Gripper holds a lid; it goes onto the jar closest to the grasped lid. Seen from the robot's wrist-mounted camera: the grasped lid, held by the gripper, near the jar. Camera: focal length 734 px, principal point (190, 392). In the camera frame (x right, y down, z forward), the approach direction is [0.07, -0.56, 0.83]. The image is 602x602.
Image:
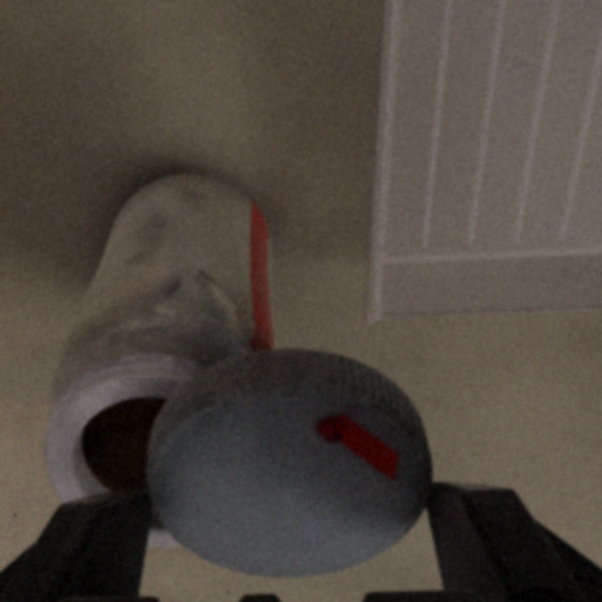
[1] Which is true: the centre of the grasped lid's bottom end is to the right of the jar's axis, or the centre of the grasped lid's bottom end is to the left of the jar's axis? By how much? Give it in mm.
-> right, 25.0 mm
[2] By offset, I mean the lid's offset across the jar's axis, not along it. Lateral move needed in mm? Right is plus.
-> -25.0 mm
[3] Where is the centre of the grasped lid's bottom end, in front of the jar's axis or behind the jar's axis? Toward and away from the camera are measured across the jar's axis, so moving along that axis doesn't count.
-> in front
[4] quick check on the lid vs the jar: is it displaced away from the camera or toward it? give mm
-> toward the camera, 8.2 mm
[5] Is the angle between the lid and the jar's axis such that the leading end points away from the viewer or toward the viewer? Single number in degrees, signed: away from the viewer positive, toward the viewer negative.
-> -5
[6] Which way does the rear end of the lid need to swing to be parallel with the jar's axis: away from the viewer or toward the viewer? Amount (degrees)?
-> toward, 5°
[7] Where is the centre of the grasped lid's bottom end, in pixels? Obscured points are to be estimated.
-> (285, 457)
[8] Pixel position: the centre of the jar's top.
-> (153, 470)
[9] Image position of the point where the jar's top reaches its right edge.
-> (265, 477)
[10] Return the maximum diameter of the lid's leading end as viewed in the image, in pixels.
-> 277 px
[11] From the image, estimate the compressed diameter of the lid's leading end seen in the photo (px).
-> 197 px
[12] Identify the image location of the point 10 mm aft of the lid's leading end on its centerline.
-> (287, 497)
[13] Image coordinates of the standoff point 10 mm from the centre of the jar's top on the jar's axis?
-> (147, 505)
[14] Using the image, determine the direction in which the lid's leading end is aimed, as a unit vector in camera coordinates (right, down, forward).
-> [0.07, -0.63, 0.77]
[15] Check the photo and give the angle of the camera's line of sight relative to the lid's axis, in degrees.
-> 44°
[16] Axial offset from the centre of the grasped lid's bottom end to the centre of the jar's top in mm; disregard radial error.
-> 3.5 mm
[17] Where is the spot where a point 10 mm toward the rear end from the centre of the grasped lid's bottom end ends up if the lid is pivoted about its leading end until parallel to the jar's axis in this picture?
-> (287, 493)
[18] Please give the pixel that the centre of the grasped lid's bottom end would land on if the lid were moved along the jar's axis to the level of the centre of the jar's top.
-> (284, 445)
